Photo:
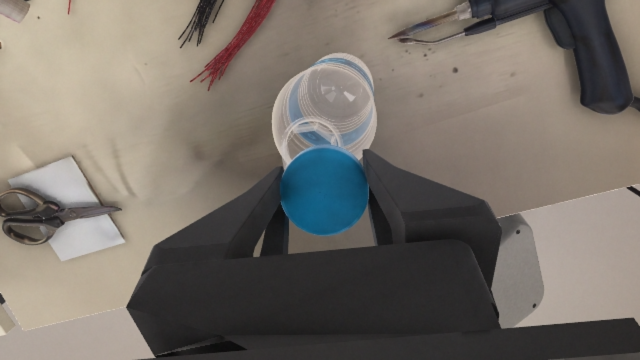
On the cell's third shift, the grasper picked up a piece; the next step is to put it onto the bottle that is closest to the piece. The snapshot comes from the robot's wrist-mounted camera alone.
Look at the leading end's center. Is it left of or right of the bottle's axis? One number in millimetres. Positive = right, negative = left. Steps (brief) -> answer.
Leading end at (325, 186), bottle at (308, 155)
Gap along the axis ≈ 33.0 mm
Pushed straight on, it lands at (332, 160)
Its miss has a component of 24.2 px right
Scale that way ≈ 2.16 px/mm
Offset = 24.2 / 2.16 = 11.2 mm
Answer: 11.2
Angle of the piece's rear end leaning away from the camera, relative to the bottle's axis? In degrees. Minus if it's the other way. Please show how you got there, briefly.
If it were straight, the piece would be seen about 22° from end-on
It's seen about 11° from end-on
Its rear end leans 22 - 11 = 11° towards the camera, so its leading end points away from the camera
Answer: -11
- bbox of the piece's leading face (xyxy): [283, 144, 367, 226]
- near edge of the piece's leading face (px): (340, 146)
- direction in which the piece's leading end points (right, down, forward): [0.06, -0.17, 0.98]
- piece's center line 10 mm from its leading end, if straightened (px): (322, 196)
